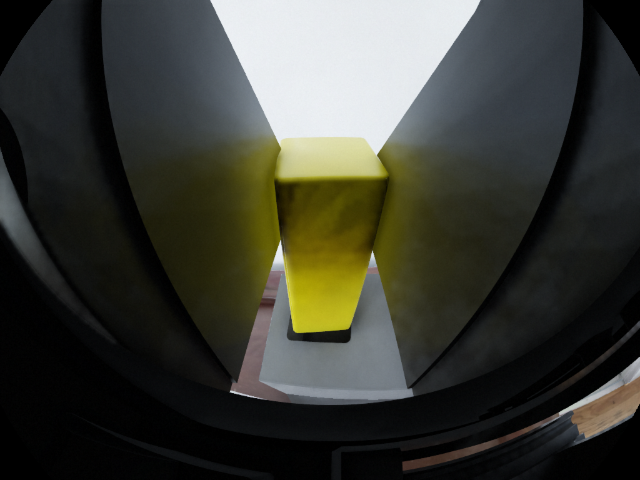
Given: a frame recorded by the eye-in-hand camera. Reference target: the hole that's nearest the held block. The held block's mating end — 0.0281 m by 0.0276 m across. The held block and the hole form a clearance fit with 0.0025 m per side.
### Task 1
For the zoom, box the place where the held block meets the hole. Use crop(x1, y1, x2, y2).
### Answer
crop(120, 60, 460, 400)
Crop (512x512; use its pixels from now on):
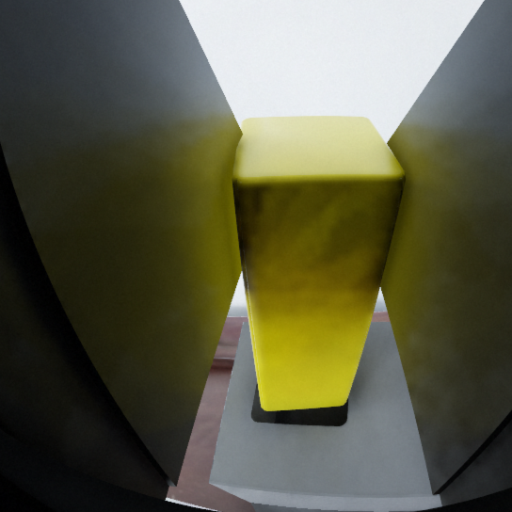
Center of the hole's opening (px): [302, 380]
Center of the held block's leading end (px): [300, 372]
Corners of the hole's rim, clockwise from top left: [264, 339], [350, 339], [347, 426], [249, 421]
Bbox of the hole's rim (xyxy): [249, 339, 350, 426]
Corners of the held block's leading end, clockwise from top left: [258, 341], [335, 336], [347, 406], [261, 412]
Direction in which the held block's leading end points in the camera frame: [-0.03, 0.71, 0.70]
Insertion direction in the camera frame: [0.15, 0.66, 0.73]
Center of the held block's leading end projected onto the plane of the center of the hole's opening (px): [303, 379]
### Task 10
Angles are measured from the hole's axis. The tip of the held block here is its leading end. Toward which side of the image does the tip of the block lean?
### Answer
Left
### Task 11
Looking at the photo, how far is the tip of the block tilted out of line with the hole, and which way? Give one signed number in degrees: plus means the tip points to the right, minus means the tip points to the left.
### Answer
-11.1°
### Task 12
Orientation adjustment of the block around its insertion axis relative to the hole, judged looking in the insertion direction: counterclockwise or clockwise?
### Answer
clockwise
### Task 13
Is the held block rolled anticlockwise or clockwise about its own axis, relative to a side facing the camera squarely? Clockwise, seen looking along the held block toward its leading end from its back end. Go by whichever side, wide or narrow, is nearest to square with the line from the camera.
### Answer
Anticlockwise
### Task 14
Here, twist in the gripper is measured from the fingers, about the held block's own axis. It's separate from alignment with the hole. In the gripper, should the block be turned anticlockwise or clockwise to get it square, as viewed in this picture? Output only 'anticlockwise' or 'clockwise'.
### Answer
clockwise
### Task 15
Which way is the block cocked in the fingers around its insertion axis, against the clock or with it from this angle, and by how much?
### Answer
Against the clock, 7.1°
